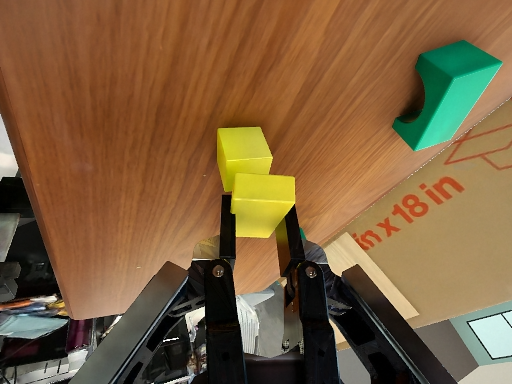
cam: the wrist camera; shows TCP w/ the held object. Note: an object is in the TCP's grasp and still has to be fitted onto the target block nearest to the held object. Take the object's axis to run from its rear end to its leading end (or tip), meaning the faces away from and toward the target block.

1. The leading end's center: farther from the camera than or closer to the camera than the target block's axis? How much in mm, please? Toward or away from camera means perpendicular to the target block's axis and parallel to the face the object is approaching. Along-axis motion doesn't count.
0 mm
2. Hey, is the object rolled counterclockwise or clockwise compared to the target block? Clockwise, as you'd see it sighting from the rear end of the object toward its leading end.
counterclockwise
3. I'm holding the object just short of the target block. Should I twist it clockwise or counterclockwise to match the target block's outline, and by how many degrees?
Clockwise, 2 degrees.
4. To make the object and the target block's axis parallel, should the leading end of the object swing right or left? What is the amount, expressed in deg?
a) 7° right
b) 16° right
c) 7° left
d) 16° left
d
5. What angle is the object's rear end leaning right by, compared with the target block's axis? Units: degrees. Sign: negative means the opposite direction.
-16
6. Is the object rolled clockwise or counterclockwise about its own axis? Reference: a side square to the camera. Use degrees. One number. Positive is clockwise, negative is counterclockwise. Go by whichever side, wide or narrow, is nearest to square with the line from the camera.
9
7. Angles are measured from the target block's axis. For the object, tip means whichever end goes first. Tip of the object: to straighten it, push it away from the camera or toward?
Away
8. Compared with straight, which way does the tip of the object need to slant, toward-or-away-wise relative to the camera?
Away from the camera
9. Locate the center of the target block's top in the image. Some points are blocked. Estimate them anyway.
x=248, y=176
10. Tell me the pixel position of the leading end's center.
x=255, y=199
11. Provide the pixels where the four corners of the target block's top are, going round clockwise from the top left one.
x=226, y=161, x=274, y=157, x=265, y=188, x=223, y=193
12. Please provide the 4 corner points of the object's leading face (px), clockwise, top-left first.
x=235, y=170, x=295, y=175, x=269, y=217, x=228, y=215
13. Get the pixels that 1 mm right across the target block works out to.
1.6
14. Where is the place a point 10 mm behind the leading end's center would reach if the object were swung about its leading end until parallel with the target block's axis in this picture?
x=260, y=213
